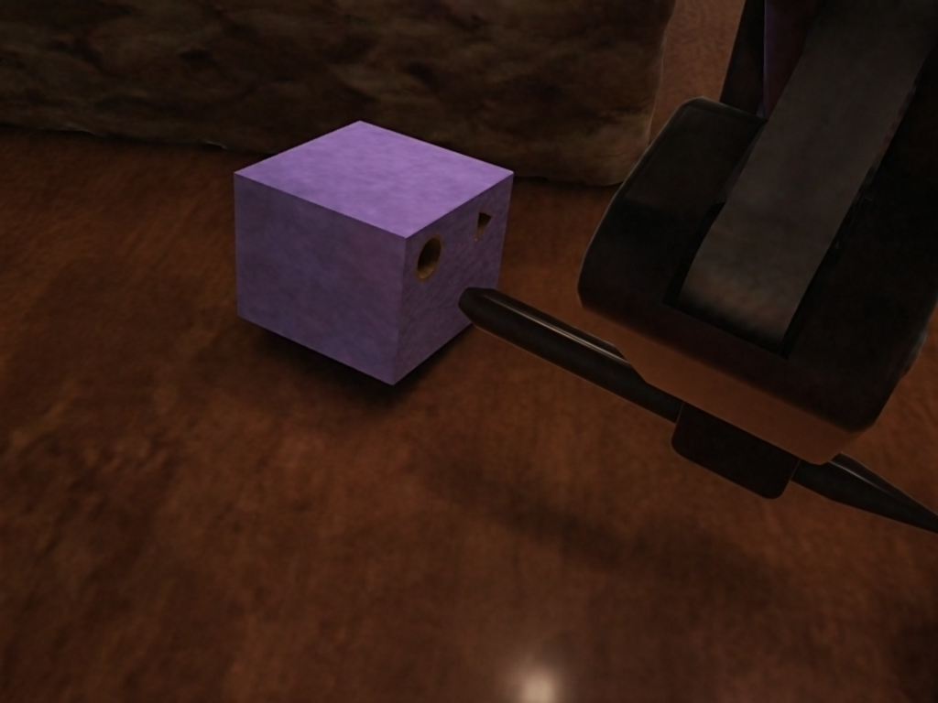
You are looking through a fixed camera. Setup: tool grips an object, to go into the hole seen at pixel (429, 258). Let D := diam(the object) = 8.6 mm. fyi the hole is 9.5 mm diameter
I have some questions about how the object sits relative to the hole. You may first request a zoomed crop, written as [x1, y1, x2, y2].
[310, 200, 670, 560]
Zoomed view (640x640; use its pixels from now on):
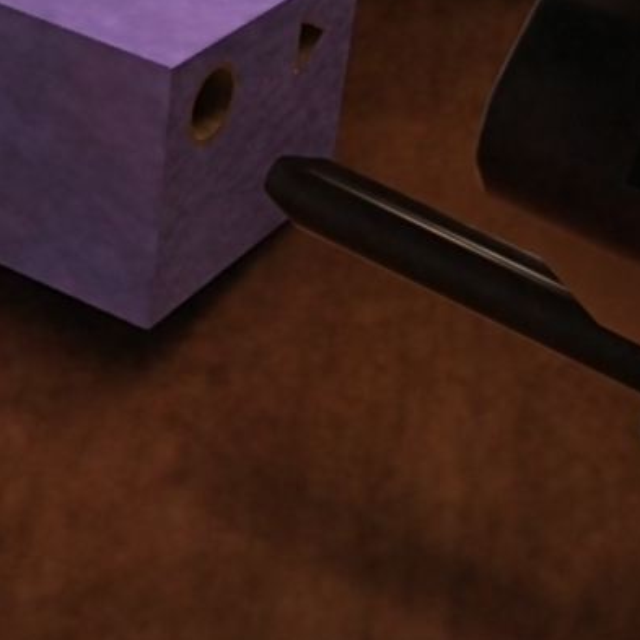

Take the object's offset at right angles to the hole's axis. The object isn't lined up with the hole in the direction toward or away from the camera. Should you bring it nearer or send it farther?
Farther

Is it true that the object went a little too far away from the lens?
No
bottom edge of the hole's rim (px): (198,139)

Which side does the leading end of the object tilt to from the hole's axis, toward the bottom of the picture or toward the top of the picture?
up

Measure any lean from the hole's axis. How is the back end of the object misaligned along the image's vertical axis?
Tilted down
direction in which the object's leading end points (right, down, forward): [-0.84, -0.42, 0.34]

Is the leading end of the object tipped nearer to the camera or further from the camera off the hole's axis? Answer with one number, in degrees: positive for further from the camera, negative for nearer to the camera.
-2

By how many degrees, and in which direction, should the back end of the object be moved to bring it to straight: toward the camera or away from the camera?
2°, toward the camera
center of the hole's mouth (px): (212,103)
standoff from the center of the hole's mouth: 15 mm
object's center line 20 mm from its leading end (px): (422,245)
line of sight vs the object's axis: 69°
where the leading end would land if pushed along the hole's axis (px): (173,134)
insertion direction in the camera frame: [-0.86, -0.36, 0.37]
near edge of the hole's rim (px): (196,97)

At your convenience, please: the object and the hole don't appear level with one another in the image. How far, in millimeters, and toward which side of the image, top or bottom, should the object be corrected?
Toward the top, 5 mm

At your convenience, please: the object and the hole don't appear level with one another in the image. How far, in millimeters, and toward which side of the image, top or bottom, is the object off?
Toward the bottom, 5 mm
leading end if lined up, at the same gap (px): (312,142)
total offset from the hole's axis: 9 mm
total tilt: 4°
